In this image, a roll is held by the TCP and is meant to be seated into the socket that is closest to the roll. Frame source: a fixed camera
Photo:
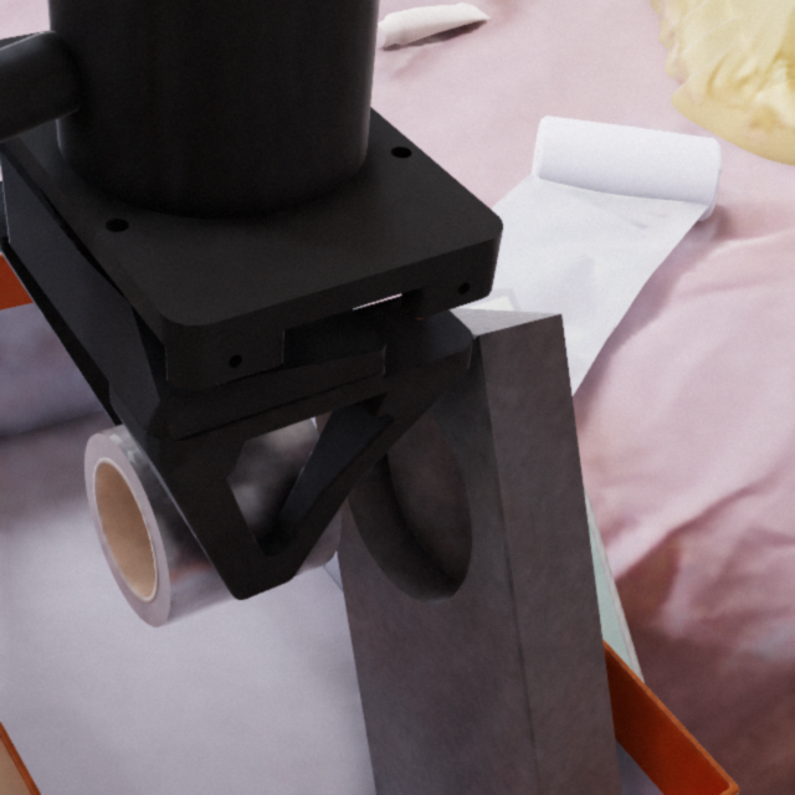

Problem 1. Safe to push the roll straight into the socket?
No. Tilt the roll's tail end 2.0° up in the image and 2.3° toward the camera, pivoting on its leading end. Move the roll 1.17 cm down in the image and 2.71 cm toward the camera. Then slide it straight in.
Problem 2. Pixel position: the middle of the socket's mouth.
(402, 493)
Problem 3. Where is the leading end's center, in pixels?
(292, 473)
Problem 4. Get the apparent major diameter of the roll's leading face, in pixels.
192 px
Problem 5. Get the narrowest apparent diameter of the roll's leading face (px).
78 px
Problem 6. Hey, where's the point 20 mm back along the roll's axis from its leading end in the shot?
(216, 499)
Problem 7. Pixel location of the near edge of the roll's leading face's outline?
(332, 460)
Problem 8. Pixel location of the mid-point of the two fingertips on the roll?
(213, 520)
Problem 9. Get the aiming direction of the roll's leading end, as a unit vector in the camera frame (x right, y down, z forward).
[0.83, -0.27, 0.48]
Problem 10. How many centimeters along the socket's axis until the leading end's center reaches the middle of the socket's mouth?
1.14 cm
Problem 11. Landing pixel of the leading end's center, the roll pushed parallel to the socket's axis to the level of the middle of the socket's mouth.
(333, 461)
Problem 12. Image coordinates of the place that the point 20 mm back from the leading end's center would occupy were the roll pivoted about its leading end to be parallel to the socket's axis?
(217, 496)
